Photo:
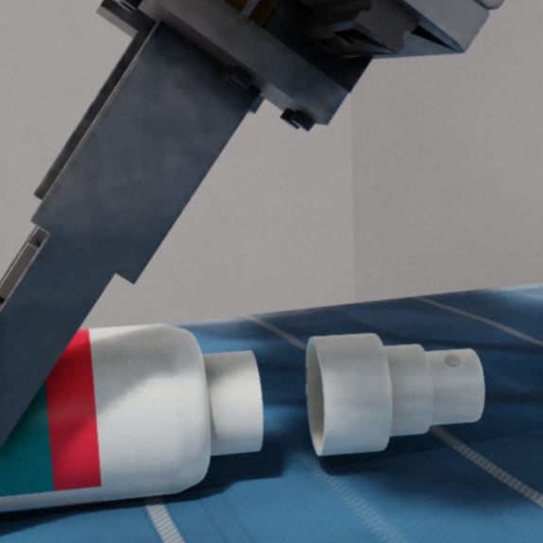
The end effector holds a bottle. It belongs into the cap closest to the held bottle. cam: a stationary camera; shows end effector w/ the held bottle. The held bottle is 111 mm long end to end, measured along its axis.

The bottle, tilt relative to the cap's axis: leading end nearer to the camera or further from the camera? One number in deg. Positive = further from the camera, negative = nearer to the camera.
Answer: 3

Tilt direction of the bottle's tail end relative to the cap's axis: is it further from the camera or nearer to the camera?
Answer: Nearer

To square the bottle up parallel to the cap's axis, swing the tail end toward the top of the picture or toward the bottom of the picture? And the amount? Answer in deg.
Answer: Up, 1°

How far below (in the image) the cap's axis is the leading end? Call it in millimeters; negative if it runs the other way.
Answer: 0
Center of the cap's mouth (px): (314, 396)
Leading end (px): (254, 400)
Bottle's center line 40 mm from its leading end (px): (51, 418)
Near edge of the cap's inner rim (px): (323, 395)
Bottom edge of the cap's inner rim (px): (318, 449)
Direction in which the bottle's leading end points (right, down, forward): [0.97, -0.07, 0.24]
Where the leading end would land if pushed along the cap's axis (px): (314, 396)
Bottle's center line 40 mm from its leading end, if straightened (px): (51, 414)
